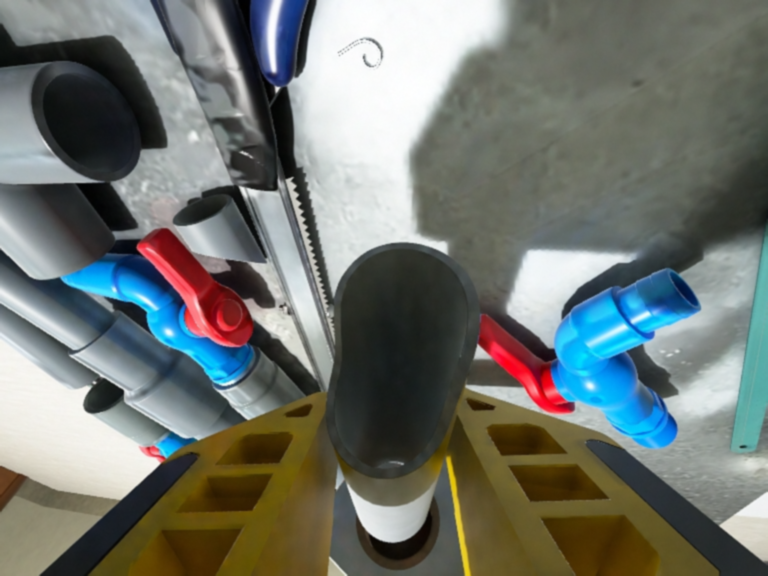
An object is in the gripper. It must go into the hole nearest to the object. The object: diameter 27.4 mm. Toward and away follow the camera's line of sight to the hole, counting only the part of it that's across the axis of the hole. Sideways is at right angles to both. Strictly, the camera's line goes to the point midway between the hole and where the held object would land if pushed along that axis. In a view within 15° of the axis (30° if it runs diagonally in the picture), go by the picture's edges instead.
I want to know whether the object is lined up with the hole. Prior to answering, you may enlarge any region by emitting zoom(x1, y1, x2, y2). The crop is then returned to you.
zoom(230, 266, 540, 576)
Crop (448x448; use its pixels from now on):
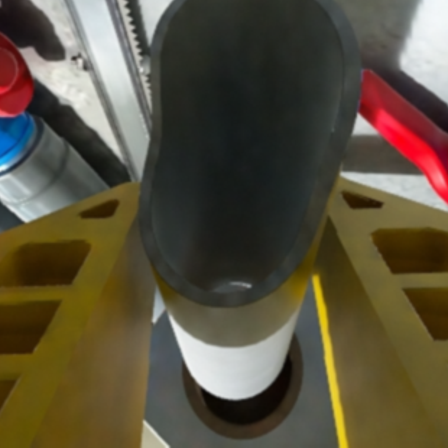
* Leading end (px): x=234, y=334
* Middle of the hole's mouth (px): x=241, y=363
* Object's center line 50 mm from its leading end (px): x=232, y=265
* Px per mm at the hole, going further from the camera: 4.0
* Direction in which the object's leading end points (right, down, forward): [0.02, 0.69, 0.73]
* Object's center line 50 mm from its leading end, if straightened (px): x=201, y=246
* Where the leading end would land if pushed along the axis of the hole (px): x=243, y=359
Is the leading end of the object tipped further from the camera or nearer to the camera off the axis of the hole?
Further
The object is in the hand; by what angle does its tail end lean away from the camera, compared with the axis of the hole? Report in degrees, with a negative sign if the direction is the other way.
-6
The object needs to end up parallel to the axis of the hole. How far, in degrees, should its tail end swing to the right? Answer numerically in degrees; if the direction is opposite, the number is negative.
-5
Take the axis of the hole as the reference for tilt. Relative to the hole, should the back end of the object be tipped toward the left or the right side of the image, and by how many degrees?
Toward the left side, 5 degrees
